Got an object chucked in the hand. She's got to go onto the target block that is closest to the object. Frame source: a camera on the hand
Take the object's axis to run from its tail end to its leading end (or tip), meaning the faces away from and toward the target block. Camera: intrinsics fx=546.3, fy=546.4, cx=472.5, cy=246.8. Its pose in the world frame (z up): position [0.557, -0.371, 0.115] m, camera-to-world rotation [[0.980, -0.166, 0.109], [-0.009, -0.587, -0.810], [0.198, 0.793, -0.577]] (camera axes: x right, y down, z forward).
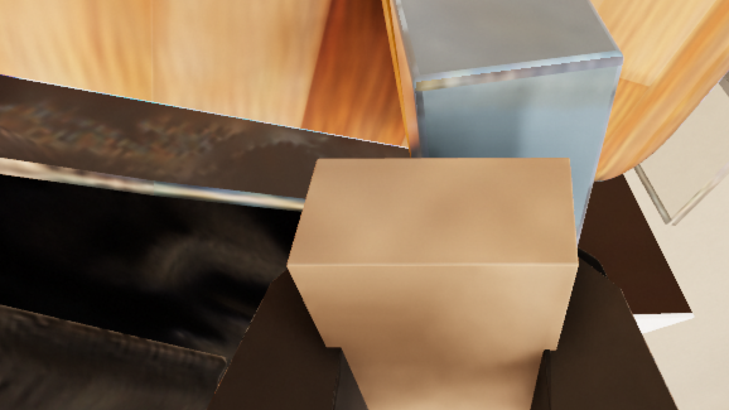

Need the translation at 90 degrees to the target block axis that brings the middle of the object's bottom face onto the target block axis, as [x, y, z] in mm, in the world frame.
[12.6, 1.0, 0.0]
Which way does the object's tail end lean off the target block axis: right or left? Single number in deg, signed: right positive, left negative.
-12
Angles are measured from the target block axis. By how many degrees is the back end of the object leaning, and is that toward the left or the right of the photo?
12°, toward the left.
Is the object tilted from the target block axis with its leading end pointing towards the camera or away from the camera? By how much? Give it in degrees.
2° away
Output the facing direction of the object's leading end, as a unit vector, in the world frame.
[0.20, -0.01, -0.98]
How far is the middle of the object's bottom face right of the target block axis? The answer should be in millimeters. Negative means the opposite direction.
-12.6
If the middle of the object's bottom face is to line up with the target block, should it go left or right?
right
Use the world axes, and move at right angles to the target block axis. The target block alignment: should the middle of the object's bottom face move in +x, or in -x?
+x
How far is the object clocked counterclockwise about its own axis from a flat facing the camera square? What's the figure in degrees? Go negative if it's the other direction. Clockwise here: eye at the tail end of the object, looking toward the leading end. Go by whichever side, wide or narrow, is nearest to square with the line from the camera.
+3
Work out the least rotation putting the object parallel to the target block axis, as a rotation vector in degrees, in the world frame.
[1, 12, 0]
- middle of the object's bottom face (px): (452, 293)
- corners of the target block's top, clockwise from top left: (410, 82), (630, 53), (568, 293), (438, 316)
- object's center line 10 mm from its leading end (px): (450, 351)
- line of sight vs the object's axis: 58°
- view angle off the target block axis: 53°
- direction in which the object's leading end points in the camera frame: [0.01, -0.80, 0.59]
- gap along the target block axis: 12.5 mm
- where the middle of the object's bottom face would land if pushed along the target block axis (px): (439, 232)
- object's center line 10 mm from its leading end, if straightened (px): (464, 350)
